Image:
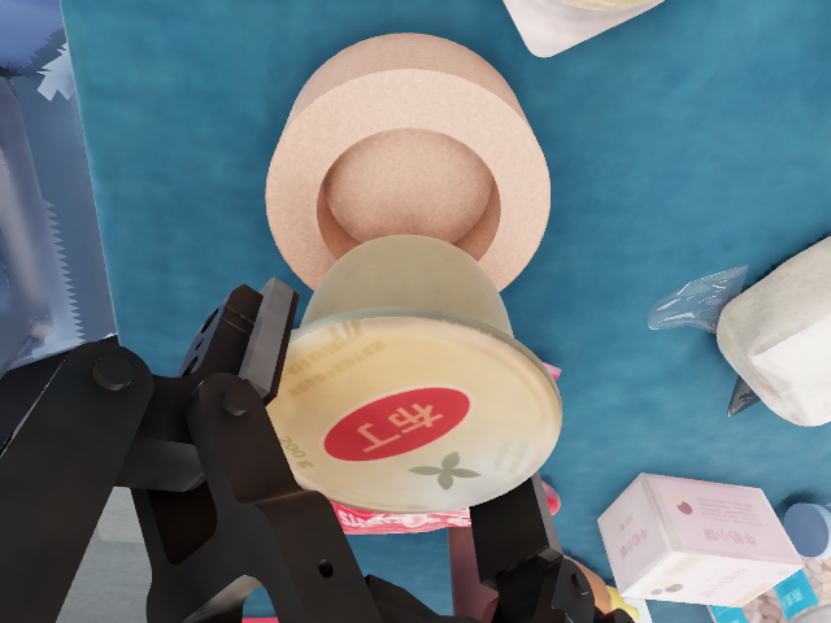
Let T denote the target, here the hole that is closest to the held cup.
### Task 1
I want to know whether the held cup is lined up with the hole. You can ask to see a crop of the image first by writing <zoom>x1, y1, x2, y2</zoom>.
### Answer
<zoom>160, 30, 620, 490</zoom>
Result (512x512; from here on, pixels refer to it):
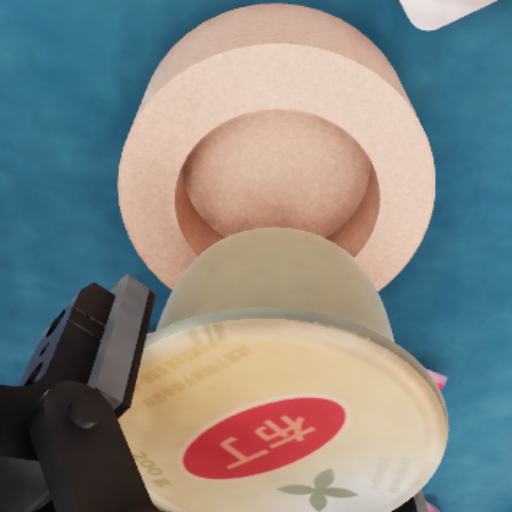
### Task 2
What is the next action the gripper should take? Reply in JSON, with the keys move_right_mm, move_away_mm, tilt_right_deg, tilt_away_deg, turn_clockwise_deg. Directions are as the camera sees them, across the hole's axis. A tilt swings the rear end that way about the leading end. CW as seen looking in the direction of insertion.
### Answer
{"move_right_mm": 1.2, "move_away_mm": -12.3, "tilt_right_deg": 3, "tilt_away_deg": 0, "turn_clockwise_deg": 0}
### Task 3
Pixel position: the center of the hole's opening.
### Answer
(277, 208)
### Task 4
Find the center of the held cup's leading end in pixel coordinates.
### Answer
(276, 304)
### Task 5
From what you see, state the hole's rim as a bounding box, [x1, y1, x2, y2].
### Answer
[174, 109, 380, 288]
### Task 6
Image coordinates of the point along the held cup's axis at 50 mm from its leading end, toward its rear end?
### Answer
(270, 449)
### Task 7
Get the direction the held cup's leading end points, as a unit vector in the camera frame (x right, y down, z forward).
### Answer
[0.02, -0.65, 0.76]
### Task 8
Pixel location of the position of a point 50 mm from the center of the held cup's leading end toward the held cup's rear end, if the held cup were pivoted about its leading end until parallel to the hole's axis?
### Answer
(280, 449)
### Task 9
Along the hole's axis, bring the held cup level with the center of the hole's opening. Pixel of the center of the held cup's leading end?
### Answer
(275, 241)
